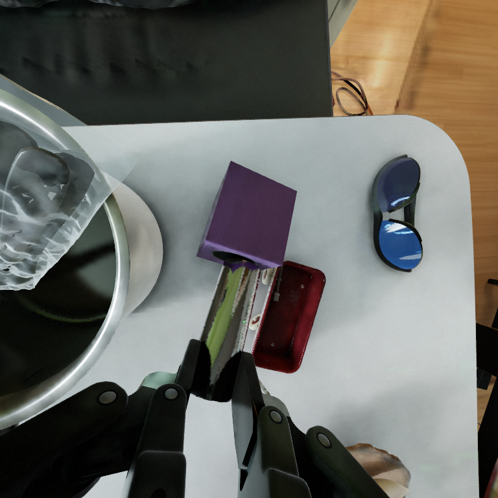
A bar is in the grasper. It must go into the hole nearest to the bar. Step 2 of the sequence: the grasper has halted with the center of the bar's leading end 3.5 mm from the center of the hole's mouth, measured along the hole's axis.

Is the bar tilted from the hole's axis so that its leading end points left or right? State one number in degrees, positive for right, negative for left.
1
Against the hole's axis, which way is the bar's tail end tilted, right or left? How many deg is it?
1° left
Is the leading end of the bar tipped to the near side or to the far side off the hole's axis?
far side
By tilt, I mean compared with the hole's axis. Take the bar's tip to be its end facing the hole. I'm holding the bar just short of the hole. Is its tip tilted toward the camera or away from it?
Away from the camera.
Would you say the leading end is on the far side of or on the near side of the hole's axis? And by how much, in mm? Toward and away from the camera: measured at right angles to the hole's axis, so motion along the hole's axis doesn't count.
Hard to tell from this view: probably between 0 mm and 15 mm to the far side. I'd look again from closer, or from another side.
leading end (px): (242,266)
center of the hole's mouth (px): (233,259)
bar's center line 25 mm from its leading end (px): (233,300)
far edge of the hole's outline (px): (233,263)
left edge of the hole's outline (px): (212,253)
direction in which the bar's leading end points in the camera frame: [0.24, -0.87, 0.43]
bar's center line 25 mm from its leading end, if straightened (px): (233,301)
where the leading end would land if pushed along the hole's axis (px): (243,262)
